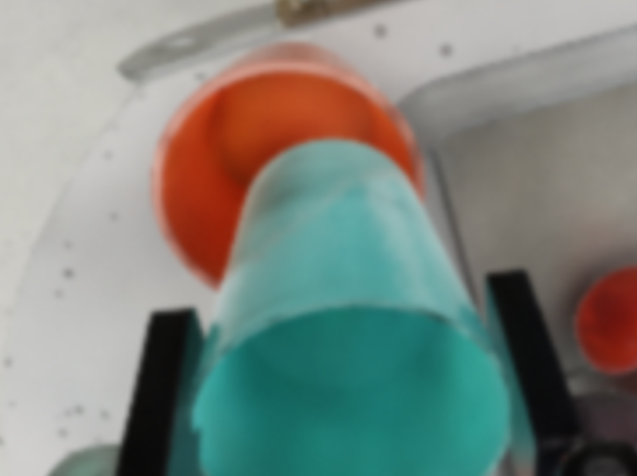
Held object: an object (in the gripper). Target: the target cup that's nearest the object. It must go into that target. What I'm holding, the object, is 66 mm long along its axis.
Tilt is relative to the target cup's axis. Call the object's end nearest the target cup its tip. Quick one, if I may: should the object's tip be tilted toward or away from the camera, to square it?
Away

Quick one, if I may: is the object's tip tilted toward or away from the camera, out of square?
Toward

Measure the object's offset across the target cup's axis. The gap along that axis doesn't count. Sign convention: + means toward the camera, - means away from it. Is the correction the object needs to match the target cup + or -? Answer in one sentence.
The correction is +.

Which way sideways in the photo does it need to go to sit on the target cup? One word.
left

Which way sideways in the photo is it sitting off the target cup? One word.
right

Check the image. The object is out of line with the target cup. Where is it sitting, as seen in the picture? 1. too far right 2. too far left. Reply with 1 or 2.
1
